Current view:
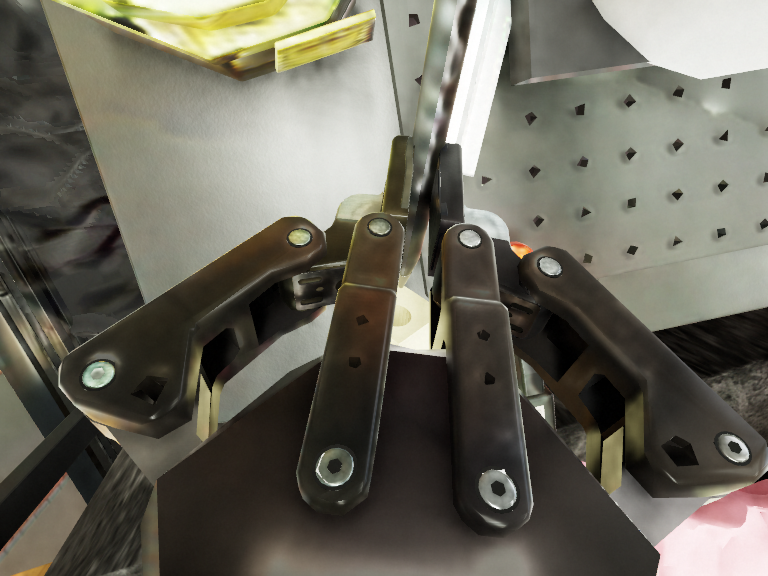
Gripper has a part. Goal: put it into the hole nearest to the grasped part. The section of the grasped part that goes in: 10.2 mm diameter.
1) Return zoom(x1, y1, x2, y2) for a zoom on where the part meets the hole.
zoom(270, 180, 470, 380)
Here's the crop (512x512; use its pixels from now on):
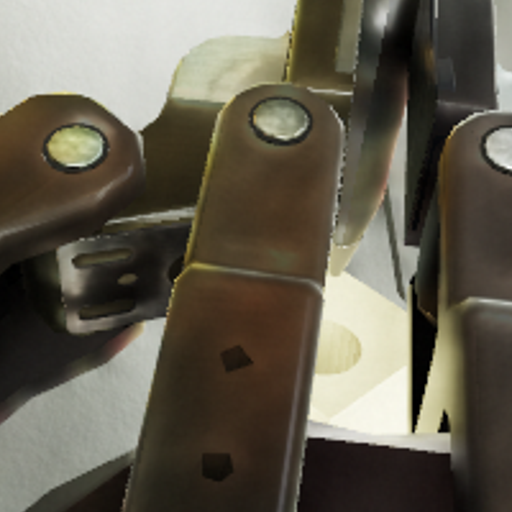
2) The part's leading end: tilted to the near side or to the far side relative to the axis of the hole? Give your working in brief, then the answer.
If it were straight, the part would be seen about 52° from end-on
It's seen about 41° from end-on
Its rear end leans 52 - 41 = 11° to the near side, so its leading end points to the far side
=> far side
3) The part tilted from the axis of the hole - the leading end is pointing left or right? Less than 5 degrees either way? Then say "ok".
ok
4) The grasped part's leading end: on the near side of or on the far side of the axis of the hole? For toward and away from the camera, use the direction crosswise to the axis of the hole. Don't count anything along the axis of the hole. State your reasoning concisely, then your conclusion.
Leading end at (334, 272), hole at (320, 346)
Gap along the axis ≈ 14.2 mm
Pushed straight in, it lands at (325, 338)
Its miss has a component of 8.8 px to the far side
Scale that way ≈ 3.97 px/mm
Offset = 8.8 / 3.97 = 2.2 mm
=> far side
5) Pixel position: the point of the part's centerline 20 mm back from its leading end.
(351, 185)
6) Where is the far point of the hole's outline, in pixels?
(324, 319)
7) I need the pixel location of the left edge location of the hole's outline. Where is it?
(278, 340)
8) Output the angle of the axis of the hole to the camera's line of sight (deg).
48
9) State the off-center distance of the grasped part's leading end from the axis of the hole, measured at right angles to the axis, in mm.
2.3
